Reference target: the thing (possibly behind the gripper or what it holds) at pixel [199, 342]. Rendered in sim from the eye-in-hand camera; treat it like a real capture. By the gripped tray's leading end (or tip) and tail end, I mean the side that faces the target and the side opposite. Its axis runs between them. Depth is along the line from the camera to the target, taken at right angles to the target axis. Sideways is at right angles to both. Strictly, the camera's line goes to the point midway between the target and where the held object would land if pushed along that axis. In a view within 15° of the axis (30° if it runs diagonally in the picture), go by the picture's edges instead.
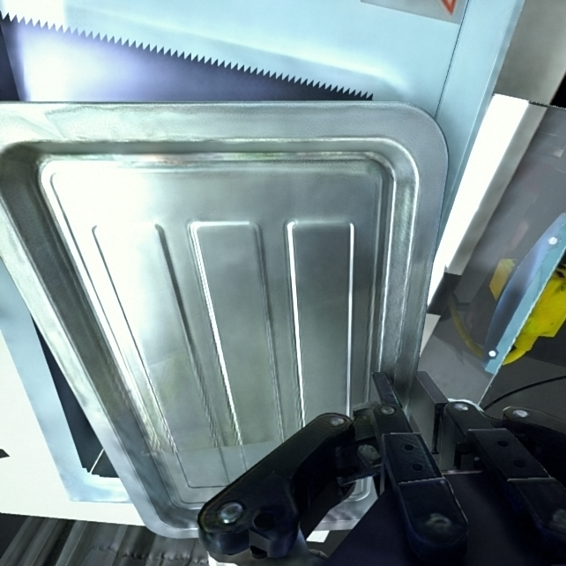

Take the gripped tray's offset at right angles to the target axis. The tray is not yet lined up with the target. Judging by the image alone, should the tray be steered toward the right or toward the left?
Toward the left

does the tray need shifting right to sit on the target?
no

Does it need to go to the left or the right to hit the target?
left

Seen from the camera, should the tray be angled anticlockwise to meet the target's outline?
No

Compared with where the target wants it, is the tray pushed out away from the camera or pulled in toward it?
Pushed out

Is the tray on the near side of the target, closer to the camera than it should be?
No
